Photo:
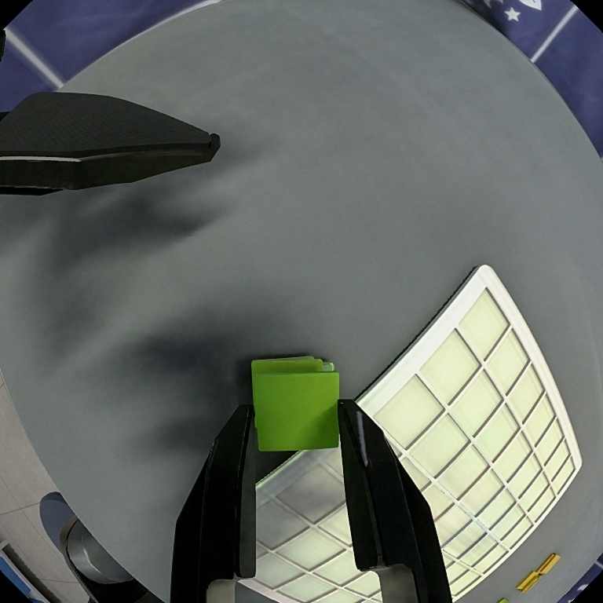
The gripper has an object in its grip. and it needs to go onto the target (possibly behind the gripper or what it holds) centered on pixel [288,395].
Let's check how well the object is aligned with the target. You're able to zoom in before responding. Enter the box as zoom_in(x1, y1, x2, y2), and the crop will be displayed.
zoom_in(250, 360, 390, 500)
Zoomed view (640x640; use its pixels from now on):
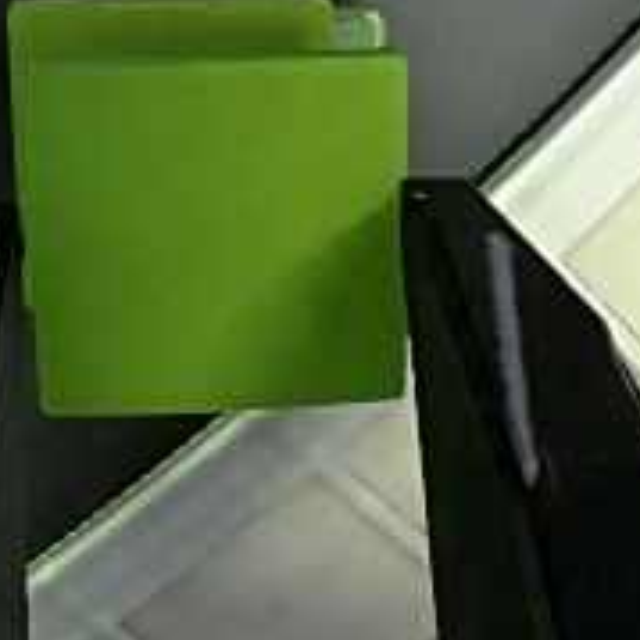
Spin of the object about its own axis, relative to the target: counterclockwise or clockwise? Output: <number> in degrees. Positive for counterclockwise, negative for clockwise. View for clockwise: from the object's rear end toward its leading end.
0
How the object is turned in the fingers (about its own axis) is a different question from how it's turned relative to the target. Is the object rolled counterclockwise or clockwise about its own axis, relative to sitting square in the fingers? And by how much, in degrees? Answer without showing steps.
1° counterclockwise
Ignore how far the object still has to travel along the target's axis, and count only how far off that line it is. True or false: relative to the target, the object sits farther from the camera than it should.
True
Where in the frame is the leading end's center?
[217, 231]
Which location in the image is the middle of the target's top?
[175, 161]
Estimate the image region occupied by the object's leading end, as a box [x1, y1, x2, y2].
[24, 45, 399, 397]
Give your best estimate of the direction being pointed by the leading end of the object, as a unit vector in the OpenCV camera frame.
[-0.07, 0.06, 1.00]
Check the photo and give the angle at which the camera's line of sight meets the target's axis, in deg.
16
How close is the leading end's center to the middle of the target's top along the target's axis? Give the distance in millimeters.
14 mm
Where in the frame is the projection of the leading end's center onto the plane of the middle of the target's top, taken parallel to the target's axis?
[208, 177]
